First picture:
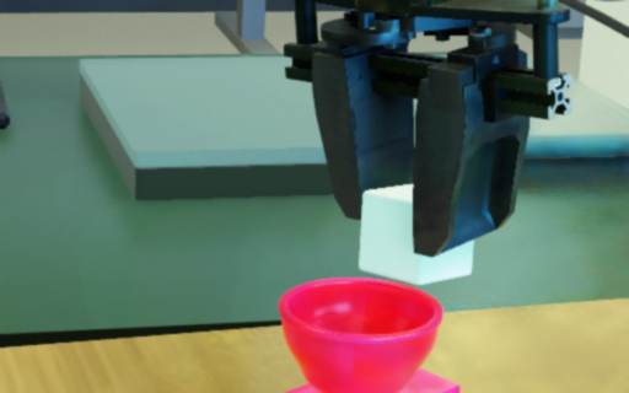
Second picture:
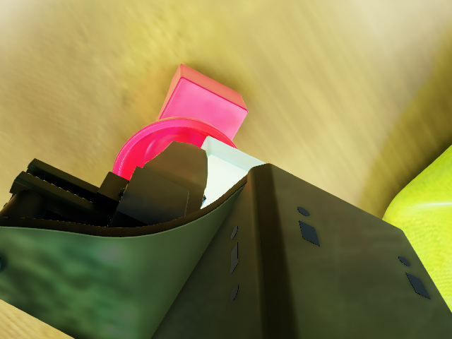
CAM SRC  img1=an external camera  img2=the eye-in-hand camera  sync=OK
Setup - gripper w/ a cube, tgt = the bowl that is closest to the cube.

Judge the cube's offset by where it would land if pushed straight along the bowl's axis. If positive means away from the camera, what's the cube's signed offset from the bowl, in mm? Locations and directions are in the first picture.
+2.1 mm
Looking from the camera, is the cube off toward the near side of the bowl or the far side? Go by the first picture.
Far side
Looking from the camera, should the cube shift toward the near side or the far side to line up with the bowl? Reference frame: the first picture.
Near side
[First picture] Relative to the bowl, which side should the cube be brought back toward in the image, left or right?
Left
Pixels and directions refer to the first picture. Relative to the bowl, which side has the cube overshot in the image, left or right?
Right
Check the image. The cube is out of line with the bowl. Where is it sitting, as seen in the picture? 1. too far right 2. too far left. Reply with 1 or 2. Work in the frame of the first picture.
1
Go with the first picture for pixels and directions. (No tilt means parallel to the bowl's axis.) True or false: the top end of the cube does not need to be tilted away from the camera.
True
